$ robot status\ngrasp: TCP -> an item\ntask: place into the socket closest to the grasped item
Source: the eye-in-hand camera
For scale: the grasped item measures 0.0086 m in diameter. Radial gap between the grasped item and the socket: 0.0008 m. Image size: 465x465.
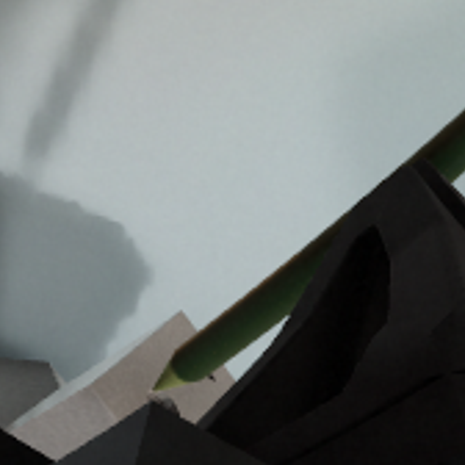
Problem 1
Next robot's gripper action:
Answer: Swing the item's back end 4° toward the bottom of the picture and 7° further from the camera, pivoting on its leading end. Shift the item 4.6 mm toward the bottom of the picture and 2.5 mm further from the camera. Then slide it straight in.
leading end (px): [153, 390]
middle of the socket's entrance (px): [164, 408]
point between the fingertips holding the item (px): [393, 185]
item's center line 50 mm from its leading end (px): [322, 260]
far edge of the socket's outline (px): [174, 402]
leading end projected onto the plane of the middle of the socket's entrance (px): [147, 394]
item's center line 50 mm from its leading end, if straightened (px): [341, 268]
